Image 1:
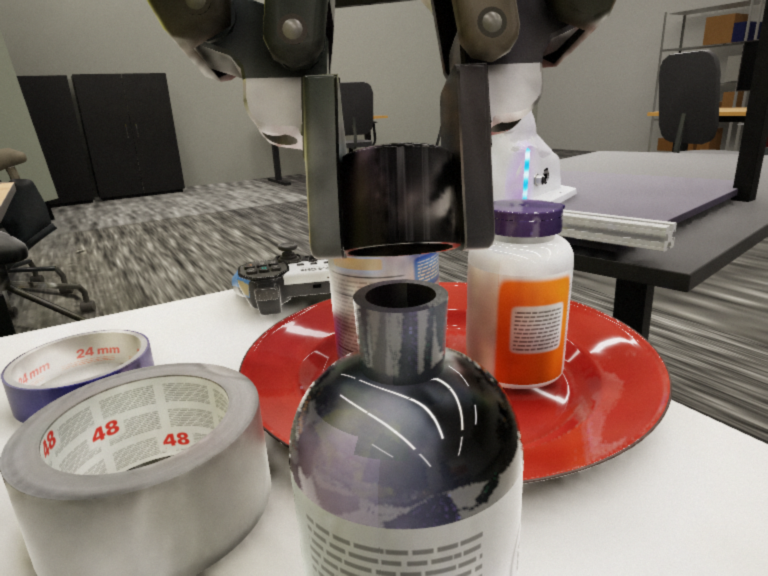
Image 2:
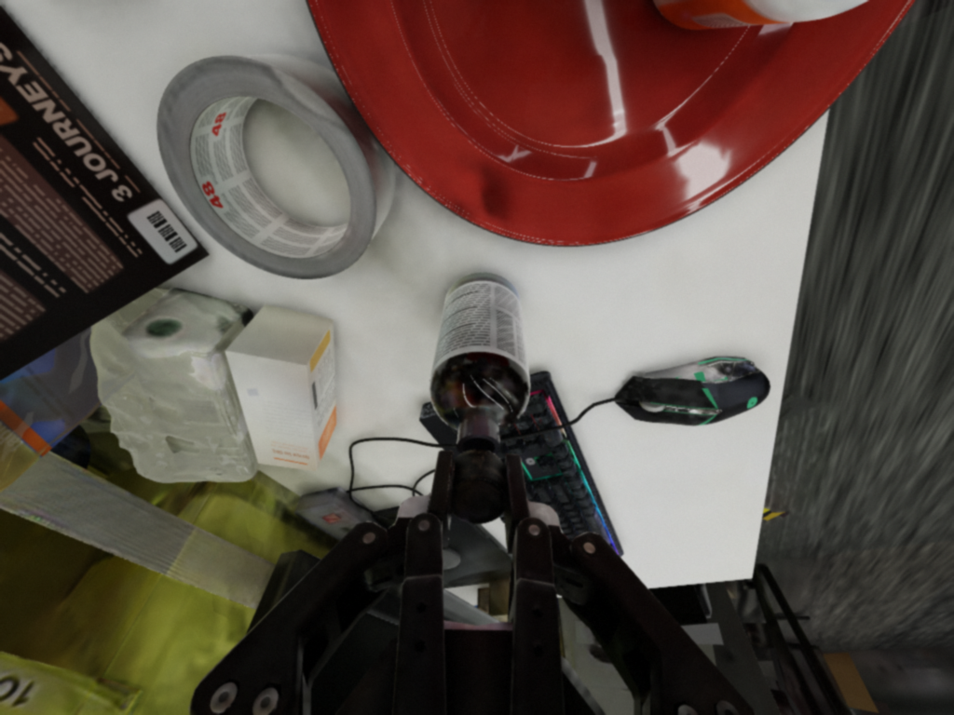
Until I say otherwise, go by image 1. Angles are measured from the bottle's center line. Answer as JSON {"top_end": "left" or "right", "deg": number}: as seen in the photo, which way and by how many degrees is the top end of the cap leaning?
{"top_end": "left", "deg": 2}
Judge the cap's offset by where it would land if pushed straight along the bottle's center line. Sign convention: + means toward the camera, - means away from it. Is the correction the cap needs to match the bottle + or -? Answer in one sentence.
The correction is -.
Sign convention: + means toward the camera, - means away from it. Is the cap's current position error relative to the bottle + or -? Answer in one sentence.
The error is +.
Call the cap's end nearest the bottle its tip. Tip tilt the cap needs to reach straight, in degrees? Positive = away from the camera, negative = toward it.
+21°
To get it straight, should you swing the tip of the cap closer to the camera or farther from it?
farther
